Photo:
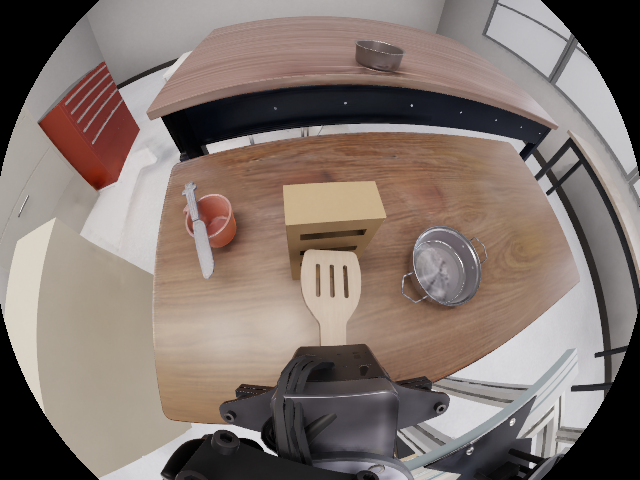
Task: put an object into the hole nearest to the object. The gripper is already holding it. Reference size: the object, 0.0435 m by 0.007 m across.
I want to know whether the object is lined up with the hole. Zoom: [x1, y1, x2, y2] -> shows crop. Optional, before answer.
[240, 180, 420, 360]
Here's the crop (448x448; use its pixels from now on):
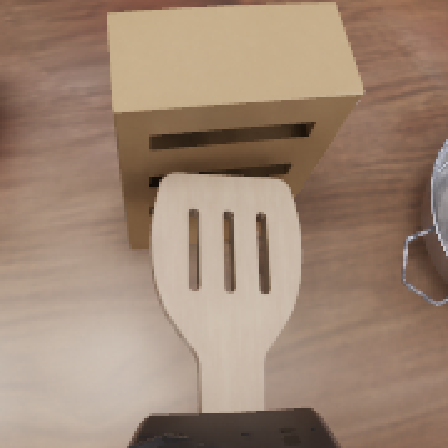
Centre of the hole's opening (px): (221, 175)
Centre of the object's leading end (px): (223, 179)
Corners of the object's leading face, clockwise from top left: (164, 171), (284, 176), (278, 185), (163, 181)
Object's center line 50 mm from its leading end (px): (228, 344)
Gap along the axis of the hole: 4.0 mm
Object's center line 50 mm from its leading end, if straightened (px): (250, 343)
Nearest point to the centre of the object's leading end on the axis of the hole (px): (223, 187)
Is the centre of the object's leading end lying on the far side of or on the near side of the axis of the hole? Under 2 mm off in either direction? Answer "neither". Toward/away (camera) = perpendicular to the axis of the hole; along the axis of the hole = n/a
Near side
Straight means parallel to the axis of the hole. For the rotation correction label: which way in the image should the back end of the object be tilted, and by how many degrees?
Right, 7°
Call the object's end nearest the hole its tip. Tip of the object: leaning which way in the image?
Right
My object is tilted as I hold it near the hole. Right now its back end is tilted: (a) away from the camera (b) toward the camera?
b
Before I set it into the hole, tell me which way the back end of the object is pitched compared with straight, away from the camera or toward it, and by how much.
Toward the camera by 3°
